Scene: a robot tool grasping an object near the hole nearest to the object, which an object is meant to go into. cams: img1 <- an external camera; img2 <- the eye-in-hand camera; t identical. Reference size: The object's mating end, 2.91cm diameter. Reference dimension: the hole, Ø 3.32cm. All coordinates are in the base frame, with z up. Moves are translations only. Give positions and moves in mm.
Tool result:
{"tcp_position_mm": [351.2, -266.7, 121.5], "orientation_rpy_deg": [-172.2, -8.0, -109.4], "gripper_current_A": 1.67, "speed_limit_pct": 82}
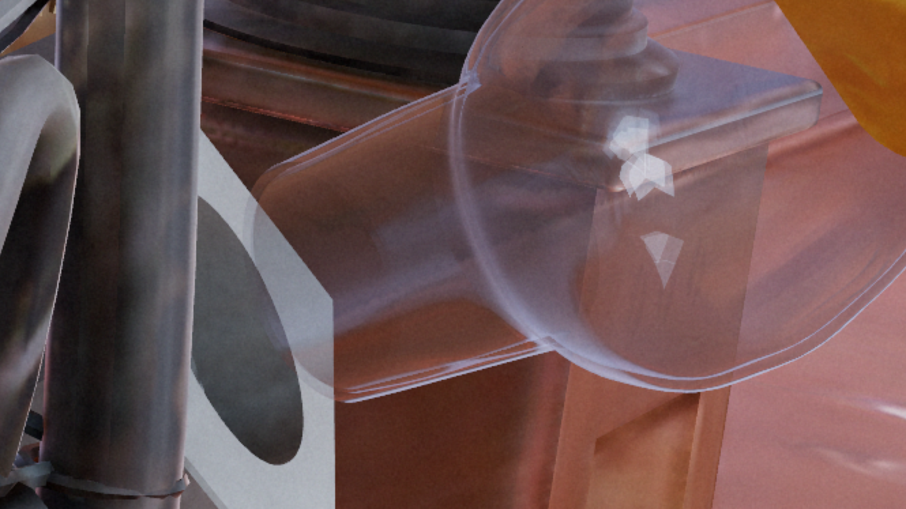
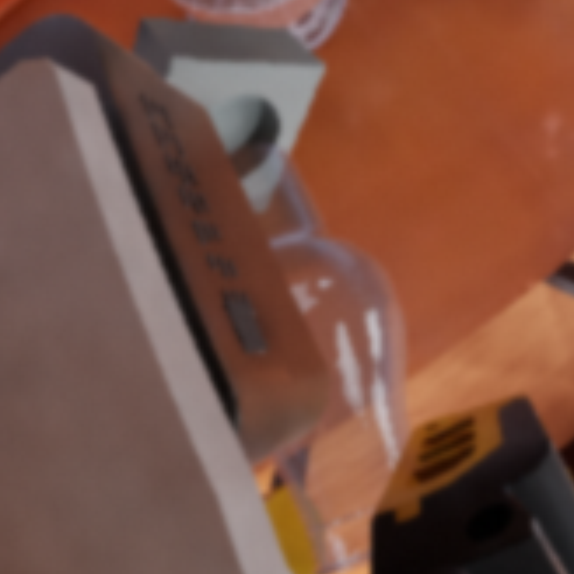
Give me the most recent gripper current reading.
1.67 A
